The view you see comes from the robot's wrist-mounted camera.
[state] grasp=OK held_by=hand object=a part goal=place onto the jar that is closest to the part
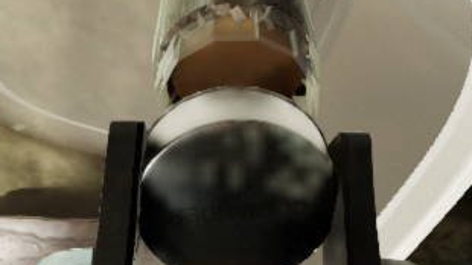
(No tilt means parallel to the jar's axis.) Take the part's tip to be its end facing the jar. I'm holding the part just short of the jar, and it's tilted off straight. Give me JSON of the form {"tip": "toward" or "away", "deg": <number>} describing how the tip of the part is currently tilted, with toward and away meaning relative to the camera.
{"tip": "away", "deg": 9}
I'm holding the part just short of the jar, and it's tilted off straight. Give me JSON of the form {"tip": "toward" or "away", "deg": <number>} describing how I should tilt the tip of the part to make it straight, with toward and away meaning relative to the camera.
{"tip": "toward", "deg": 9}
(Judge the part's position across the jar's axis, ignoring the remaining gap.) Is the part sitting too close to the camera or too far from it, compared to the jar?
Too far
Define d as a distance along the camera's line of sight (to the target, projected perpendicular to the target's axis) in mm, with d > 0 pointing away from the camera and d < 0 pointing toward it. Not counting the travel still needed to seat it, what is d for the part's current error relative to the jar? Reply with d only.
12.9
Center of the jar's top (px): x=237, y=106
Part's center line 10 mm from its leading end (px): x=236, y=197
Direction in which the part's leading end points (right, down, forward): [-0.08, -0.51, 0.86]
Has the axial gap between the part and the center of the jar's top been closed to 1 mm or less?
No
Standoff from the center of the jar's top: 7.9 mm
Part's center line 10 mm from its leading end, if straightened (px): x=235, y=203
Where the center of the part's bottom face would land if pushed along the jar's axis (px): x=233, y=149
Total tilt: 9°
